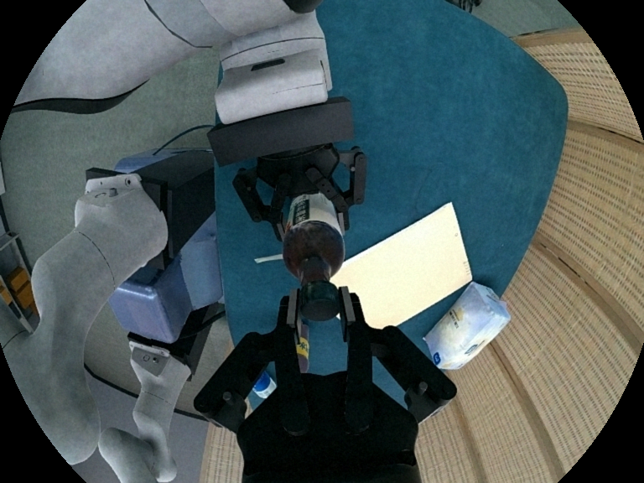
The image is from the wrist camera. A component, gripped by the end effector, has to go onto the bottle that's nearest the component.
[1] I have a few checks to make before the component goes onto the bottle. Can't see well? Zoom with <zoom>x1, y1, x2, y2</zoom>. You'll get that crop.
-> <zoom>270, 230, 370, 330</zoom>
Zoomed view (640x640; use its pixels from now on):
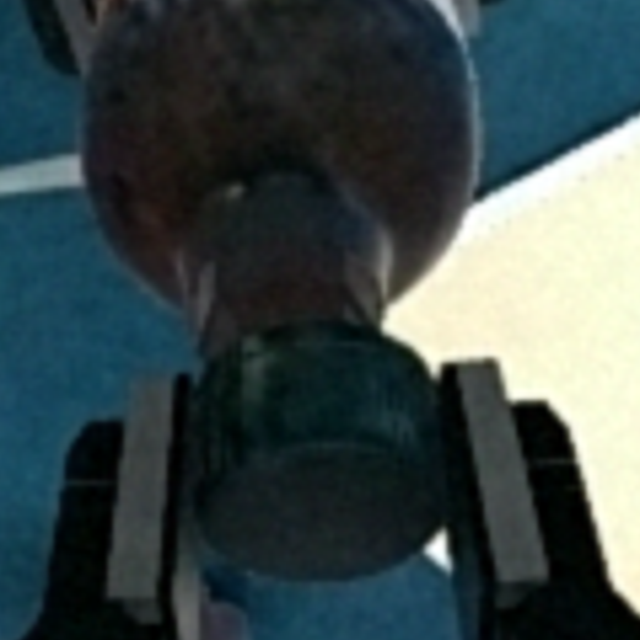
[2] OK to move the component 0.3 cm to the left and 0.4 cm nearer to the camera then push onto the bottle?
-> Not yet. That move goes the wrong way. Swing the component's rear end 10.5 deg nearer to the camera, pivoting on its leading end. Shift the component 0.3 cm to the left and 0.4 cm further from the camera. Then slide it straight on.
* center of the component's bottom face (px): [315, 397]
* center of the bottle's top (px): [286, 344]
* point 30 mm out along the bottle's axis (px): [292, 504]
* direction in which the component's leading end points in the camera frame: [-0.06, -0.63, 0.77]
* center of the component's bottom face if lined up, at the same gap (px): [289, 421]
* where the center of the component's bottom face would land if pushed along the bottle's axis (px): [310, 320]
